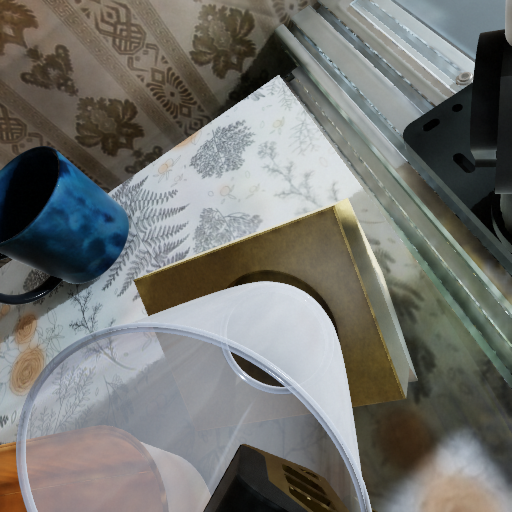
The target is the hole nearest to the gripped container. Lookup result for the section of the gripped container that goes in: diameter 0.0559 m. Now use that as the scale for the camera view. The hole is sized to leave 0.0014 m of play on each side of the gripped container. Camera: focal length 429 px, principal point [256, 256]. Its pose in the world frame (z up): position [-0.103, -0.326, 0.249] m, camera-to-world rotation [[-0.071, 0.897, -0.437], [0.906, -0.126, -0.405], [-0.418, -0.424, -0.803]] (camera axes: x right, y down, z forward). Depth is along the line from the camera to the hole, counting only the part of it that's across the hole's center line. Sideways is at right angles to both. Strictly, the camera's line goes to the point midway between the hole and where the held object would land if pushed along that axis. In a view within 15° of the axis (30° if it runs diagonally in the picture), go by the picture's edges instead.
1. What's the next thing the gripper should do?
Tilt the gripped container's tail end 4 degrees left and 5 degrees farther from the camera, pivoting on its leading end. Shift the gripped container 2.2 mm left and 4.3 mm farther from the camera. Then push it straight in.

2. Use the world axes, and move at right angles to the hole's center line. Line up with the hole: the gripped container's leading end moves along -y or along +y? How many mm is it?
-y, 4.7 mm

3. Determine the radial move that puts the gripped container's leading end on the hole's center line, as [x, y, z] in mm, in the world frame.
[1.0, -4.7, -0.8]

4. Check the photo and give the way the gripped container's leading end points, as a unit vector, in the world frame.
[-0.61, -0.11, -0.79]

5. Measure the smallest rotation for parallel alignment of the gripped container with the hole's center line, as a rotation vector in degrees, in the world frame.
[5, 1, -4]
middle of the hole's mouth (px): [272, 333]
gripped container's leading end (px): [275, 338]
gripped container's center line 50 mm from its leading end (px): [239, 398]
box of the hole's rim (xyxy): [214, 270, 338, 394]
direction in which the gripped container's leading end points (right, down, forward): [0.27, -0.19, 0.94]
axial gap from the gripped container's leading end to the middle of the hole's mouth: 8.5 mm
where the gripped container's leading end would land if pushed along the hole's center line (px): [282, 330]
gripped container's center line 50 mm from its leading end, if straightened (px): [223, 400]
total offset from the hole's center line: 4.8 mm
